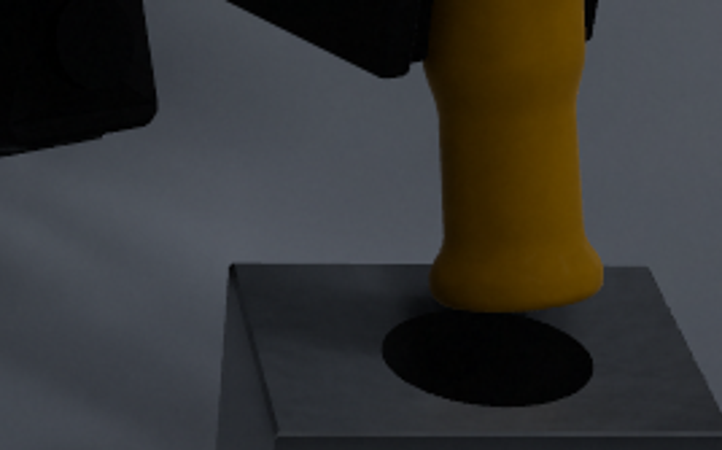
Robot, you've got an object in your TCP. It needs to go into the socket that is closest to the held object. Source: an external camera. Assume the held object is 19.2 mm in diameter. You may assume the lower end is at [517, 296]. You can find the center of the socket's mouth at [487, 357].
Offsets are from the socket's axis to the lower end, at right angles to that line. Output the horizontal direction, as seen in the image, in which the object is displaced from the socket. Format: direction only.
right

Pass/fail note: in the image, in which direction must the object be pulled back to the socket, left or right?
Left

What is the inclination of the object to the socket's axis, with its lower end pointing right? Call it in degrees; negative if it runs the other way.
9

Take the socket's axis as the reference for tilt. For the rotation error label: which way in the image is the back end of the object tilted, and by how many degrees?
Left, 9°

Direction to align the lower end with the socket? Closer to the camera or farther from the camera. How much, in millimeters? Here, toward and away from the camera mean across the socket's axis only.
closer, 6.2 mm

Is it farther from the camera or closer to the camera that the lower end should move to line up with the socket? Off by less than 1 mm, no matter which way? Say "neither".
closer

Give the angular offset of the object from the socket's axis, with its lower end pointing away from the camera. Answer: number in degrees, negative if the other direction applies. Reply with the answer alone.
-13

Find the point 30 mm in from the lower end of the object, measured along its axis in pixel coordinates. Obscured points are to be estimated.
[502, 25]

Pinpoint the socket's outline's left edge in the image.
[381, 345]

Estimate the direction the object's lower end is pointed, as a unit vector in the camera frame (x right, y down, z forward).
[0.07, 0.97, 0.24]

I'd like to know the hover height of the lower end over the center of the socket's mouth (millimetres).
4.7 mm

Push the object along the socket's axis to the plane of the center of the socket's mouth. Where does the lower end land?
[512, 334]
